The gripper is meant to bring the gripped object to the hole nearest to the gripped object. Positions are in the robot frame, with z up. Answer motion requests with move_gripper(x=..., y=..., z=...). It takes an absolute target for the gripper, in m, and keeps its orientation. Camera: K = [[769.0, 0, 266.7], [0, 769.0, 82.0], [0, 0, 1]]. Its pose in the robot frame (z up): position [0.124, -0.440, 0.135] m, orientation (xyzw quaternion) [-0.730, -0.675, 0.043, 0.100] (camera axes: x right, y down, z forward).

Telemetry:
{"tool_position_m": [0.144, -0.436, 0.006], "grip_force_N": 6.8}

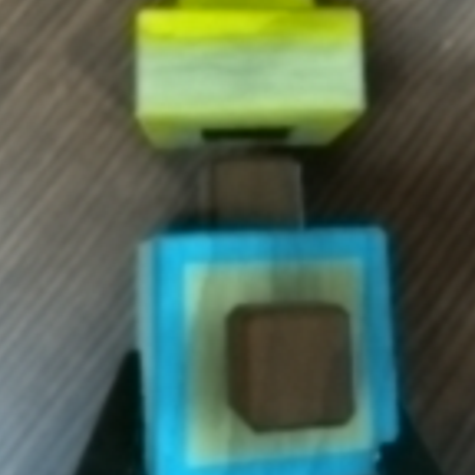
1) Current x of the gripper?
0.144 m

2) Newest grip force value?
6.8 N
